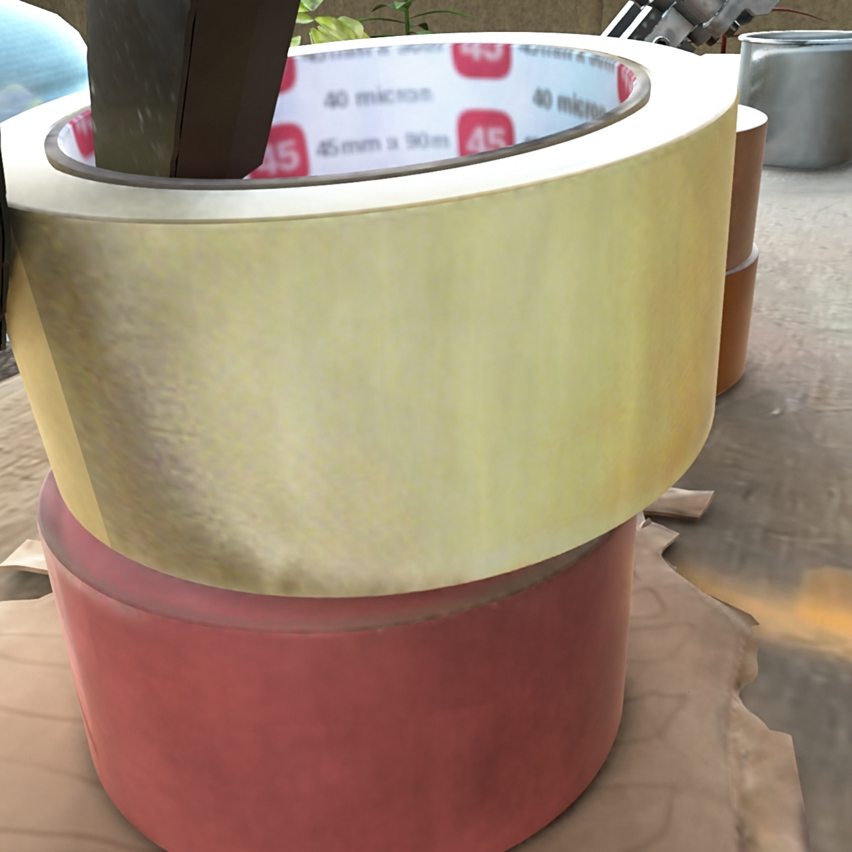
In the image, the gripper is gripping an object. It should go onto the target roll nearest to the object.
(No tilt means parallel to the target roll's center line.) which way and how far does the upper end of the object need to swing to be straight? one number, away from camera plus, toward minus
+5°

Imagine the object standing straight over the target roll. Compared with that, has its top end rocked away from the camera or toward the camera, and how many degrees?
Toward the camera, 5 degrees.

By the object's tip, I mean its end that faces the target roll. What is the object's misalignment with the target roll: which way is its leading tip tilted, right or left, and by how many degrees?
Right, 4 degrees

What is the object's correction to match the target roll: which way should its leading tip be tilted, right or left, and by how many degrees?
Left, 4 degrees

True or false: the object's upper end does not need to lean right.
false

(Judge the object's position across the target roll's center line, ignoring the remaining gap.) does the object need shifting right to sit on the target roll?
no

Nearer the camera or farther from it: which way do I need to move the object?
Farther from it.

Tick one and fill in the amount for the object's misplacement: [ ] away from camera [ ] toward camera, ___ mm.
Toward camera, 10.7 mm
